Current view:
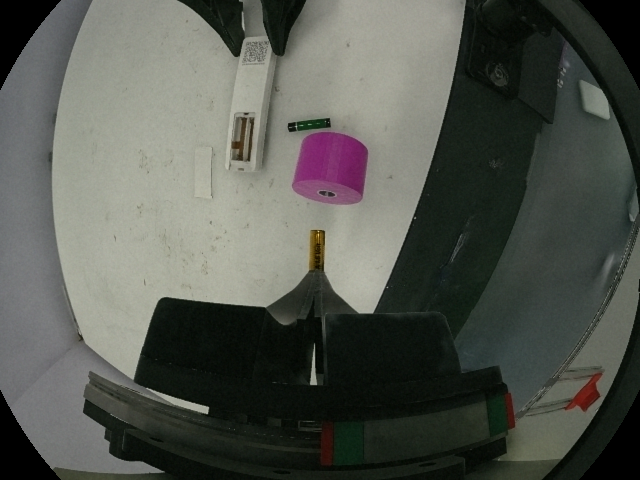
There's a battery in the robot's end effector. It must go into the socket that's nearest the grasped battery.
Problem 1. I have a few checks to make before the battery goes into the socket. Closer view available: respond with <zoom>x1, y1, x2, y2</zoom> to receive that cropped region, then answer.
<zoom>260, 150, 390, 280</zoom>
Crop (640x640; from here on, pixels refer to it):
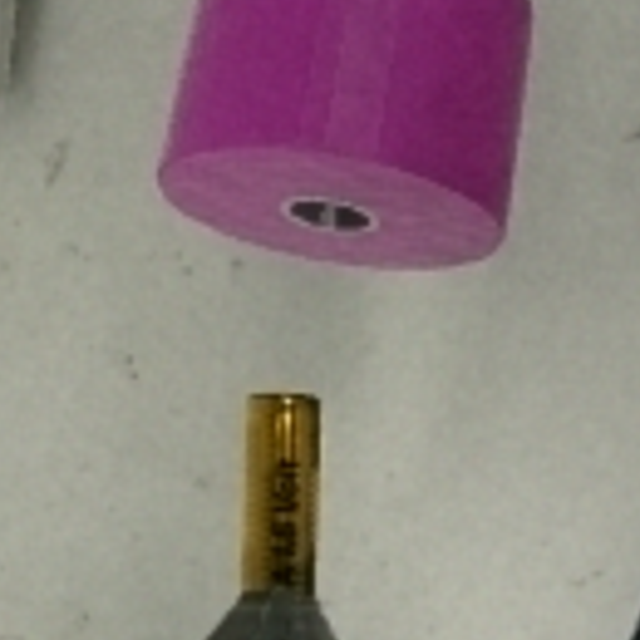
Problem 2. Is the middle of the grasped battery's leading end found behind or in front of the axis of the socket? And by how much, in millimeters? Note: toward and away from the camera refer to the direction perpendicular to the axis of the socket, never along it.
Can't tell exactly from this view: probably between 15 mm in front and 4 mm in front. I'd look again from closer, or from another side.
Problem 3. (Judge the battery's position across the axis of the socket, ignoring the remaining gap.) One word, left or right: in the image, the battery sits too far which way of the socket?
left
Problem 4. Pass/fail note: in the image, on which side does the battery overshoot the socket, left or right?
Left
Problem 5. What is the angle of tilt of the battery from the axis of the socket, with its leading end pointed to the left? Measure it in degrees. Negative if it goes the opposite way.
8
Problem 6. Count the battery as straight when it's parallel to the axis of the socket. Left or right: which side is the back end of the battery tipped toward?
Right
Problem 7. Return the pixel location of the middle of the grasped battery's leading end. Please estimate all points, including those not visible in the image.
(283, 395)
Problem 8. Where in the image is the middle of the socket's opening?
(329, 216)
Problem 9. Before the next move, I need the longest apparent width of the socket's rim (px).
84 px
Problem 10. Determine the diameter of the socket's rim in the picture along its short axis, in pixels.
25 px
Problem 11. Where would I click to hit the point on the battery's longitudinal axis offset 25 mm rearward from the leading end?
(278, 581)
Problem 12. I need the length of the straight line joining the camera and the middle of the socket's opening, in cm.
17.7 cm
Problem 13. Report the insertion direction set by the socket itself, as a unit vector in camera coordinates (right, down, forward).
[0.17, -0.98, 0.12]
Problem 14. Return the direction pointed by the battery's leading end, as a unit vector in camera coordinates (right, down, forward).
[0.03, -1.00, 0.05]
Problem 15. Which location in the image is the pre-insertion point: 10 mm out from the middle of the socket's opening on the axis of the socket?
(318, 280)
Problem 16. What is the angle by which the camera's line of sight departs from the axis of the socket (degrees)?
72 degrees
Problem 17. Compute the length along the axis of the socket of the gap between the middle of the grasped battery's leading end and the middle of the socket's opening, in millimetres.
29 mm
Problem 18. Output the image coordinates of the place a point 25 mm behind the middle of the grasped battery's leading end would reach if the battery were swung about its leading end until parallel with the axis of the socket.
(251, 579)
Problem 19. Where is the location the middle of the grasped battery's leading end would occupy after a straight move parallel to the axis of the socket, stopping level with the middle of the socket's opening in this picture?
(320, 194)
